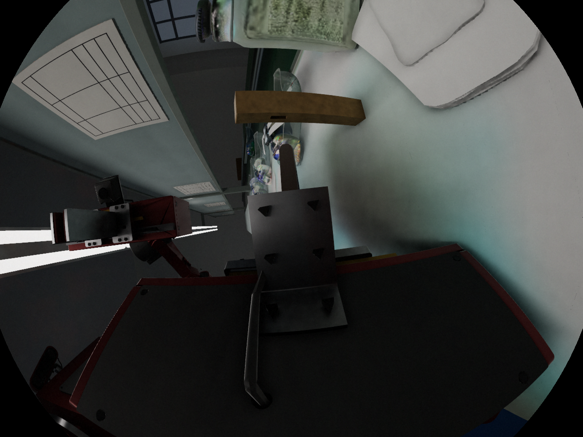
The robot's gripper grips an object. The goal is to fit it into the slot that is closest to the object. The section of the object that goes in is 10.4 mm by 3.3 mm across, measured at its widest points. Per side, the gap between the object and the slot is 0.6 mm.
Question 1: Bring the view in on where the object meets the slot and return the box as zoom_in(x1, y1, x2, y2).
zoom_in(220, 100, 340, 220)
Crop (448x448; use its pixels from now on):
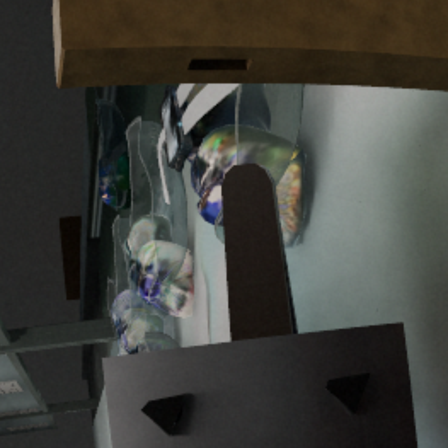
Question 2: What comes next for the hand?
Swing the object's tail end 17 deg closer to the camera, pivoting on its leading end. Roll it 31 deg clockwise, as seen from its tail end. Move the object 0.22 cm left and 0.83 cm closer to the camera. Then push it straight in.
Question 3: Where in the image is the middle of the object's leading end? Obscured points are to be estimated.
x=246, y=164
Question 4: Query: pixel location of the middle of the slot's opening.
x=220, y=64
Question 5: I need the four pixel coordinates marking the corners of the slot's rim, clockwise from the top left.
x=191, y=58, x=254, y=59, x=247, y=70, x=186, y=70
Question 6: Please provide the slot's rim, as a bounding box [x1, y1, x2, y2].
[186, 58, 254, 70]
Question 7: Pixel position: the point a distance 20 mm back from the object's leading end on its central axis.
x=258, y=268
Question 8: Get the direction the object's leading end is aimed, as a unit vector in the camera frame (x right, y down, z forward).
[-0.11, -0.95, -0.29]
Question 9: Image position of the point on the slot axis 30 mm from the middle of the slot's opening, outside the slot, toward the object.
x=240, y=216
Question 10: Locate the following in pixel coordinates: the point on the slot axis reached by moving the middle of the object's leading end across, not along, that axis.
x=231, y=150
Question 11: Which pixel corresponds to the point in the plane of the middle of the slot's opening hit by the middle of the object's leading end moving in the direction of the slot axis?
x=234, y=81
